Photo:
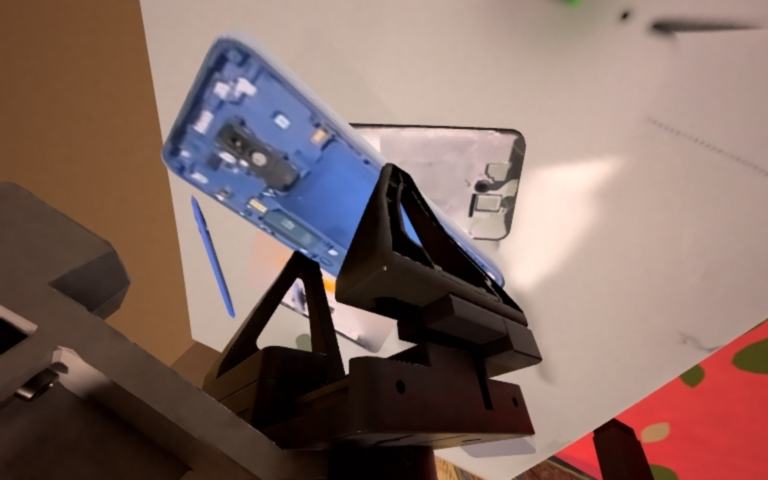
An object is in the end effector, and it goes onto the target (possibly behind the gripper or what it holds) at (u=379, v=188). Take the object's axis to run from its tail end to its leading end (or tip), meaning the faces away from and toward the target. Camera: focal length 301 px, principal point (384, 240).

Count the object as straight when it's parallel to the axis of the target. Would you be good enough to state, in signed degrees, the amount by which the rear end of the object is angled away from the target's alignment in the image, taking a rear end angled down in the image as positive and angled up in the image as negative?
+11°

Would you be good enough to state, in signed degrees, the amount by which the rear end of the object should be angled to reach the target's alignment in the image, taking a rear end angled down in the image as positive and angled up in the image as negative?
-11°

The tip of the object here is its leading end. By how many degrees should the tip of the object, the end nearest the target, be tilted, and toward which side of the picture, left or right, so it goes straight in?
10° to the right

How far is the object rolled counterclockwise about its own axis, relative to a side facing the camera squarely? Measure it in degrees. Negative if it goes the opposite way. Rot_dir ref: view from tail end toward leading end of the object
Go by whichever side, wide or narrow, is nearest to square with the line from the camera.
-24

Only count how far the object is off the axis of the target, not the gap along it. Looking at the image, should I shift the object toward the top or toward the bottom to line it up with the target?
Shift it toward the bottom of the image.

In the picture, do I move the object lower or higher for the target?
Move it lower in the picture.

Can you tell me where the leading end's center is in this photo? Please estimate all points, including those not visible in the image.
(351, 218)

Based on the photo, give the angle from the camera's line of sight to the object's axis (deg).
40°

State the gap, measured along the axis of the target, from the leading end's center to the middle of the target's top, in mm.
49.4 mm

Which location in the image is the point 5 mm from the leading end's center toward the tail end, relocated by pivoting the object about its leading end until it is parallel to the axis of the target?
(347, 222)

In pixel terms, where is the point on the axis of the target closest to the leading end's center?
(349, 220)

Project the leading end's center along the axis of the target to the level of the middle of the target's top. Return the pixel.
(380, 186)
